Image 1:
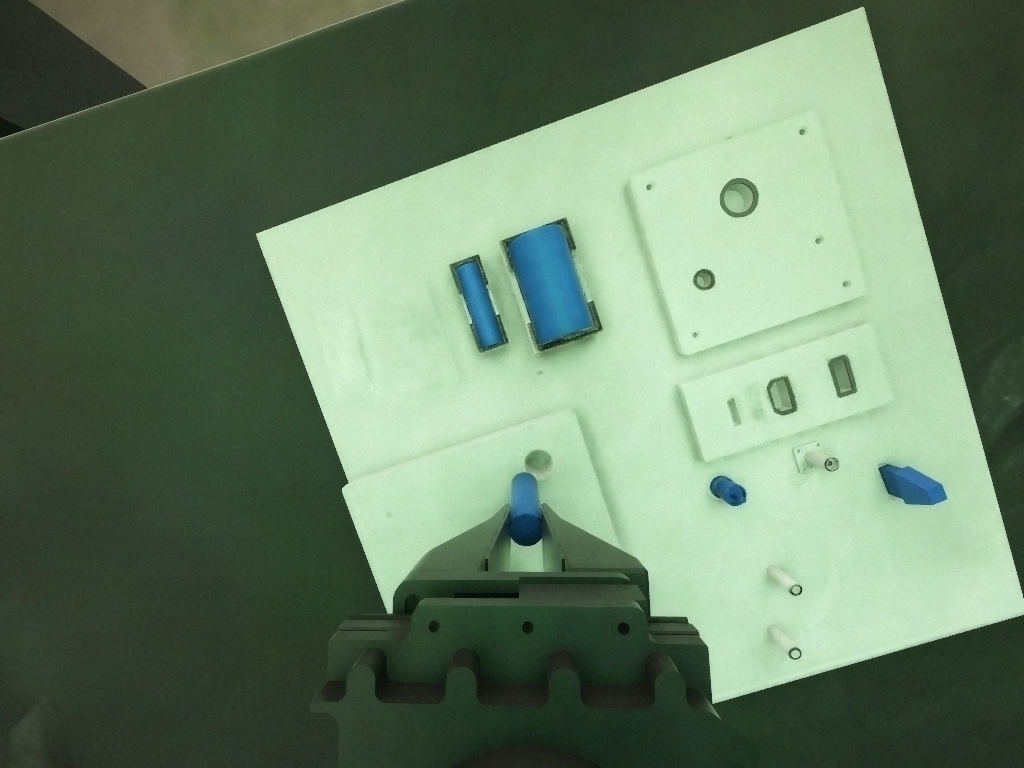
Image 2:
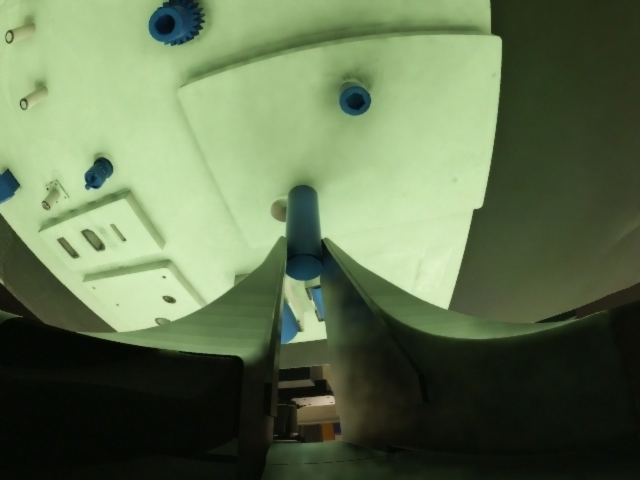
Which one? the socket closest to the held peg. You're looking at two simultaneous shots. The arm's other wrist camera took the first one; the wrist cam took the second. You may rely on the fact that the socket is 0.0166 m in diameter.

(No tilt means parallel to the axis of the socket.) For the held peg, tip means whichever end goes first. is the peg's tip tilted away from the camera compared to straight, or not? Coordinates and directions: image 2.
yes
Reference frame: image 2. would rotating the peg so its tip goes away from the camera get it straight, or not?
no
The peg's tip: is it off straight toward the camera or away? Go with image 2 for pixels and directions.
Away, by 2.9°.
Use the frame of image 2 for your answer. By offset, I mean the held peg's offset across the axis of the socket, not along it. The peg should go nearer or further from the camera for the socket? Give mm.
Further, 11.6 mm.
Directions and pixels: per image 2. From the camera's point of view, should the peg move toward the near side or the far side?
Toward the far side.
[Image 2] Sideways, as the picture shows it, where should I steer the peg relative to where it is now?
Further left
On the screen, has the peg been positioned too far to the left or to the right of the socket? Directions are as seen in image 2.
It has been positioned too far to the right.
